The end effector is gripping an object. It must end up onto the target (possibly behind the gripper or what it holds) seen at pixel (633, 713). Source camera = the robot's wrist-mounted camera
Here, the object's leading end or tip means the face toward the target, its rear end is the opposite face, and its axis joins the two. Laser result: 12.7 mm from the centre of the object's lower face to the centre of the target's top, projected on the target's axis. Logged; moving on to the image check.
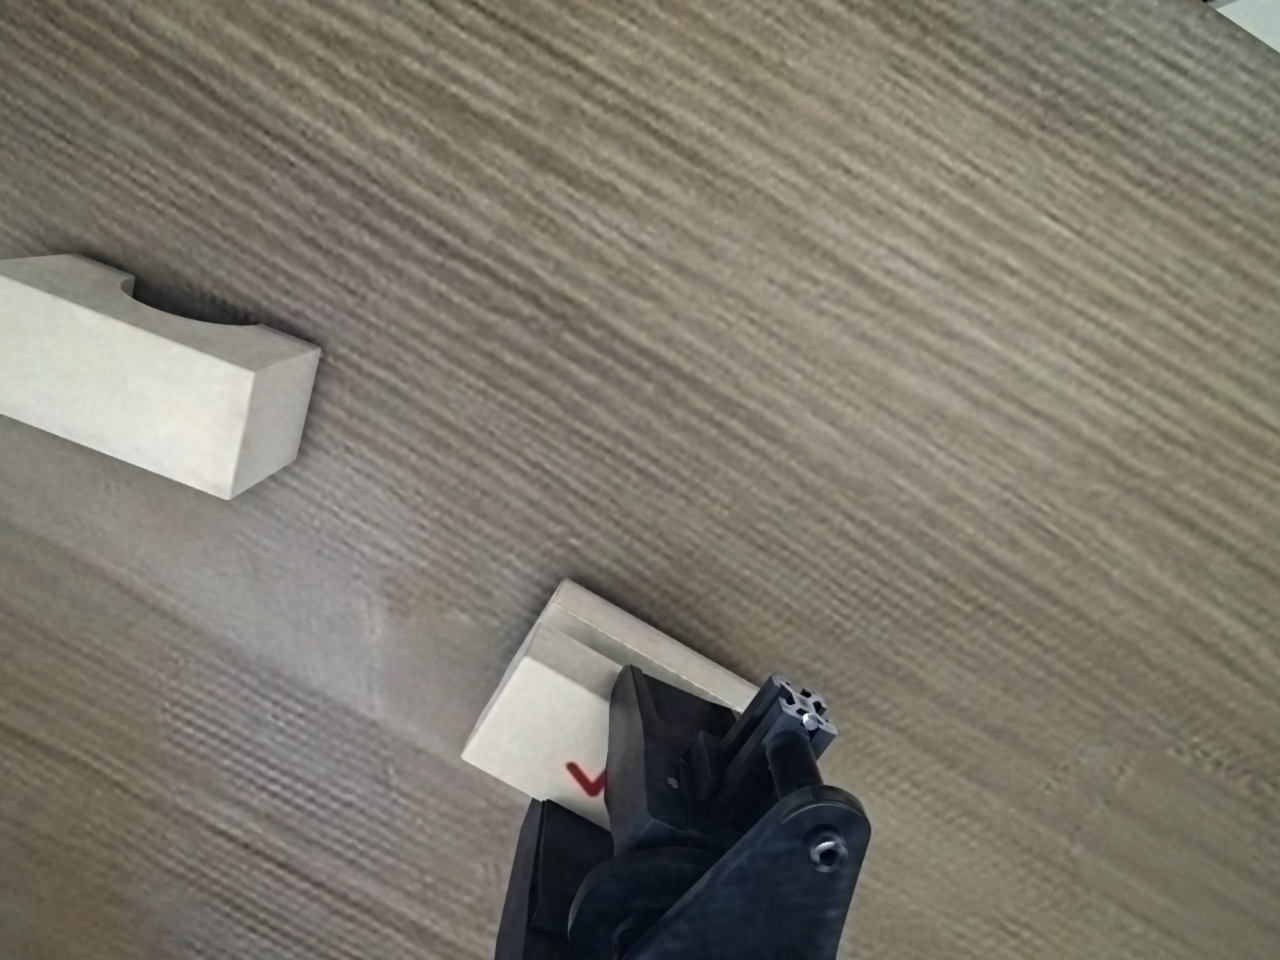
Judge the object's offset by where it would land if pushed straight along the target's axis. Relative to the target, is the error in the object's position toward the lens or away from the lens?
Toward the lens
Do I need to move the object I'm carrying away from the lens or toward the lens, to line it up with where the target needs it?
I need to move it away from the lens.
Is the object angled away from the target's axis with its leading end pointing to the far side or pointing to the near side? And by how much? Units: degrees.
near side, 1 deg
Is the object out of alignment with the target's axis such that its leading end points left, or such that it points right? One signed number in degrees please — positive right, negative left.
-1
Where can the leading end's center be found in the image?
[628, 735]
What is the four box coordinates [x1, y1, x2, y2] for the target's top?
[491, 599, 780, 820]
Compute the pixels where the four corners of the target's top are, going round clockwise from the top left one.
[550, 599], [780, 731], [711, 820], [491, 696]
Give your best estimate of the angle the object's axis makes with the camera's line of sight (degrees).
36 deg
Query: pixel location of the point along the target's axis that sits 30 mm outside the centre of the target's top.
[614, 798]
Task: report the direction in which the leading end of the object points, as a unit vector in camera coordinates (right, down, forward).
[0.11, -0.33, 0.94]
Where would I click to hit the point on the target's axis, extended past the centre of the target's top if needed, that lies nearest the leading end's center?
[626, 746]
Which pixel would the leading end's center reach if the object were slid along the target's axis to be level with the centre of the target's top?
[635, 703]
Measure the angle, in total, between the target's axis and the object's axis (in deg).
1 deg
